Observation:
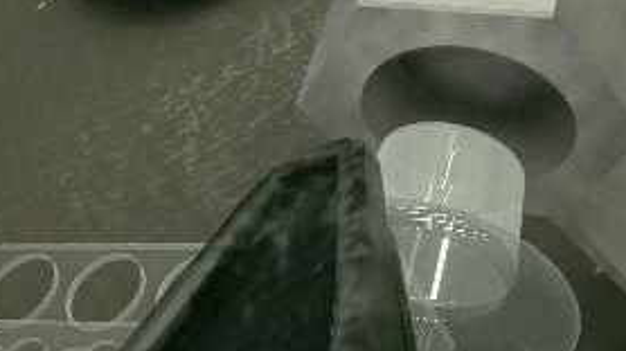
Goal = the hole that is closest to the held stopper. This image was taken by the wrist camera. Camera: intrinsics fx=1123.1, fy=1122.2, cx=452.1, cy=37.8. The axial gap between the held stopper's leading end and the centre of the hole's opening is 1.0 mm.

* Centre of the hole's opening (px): [467, 120]
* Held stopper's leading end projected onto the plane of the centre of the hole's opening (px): [452, 164]
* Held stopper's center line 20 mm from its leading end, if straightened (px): [421, 303]
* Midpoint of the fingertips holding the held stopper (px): [347, 302]
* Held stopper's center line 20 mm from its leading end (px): [418, 301]
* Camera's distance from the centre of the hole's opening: 14.3 cm
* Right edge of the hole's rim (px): [574, 144]
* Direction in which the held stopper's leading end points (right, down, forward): [0.19, -0.71, 0.68]
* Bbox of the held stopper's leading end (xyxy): [377, 121, 525, 215]
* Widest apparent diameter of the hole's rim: 219 px
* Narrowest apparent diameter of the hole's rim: 135 px
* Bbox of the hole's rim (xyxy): [360, 45, 576, 185]
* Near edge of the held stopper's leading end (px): [461, 124]
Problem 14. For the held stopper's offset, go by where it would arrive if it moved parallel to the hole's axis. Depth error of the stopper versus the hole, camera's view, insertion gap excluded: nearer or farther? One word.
farther
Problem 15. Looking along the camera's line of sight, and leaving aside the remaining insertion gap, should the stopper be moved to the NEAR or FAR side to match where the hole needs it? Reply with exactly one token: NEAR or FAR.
NEAR
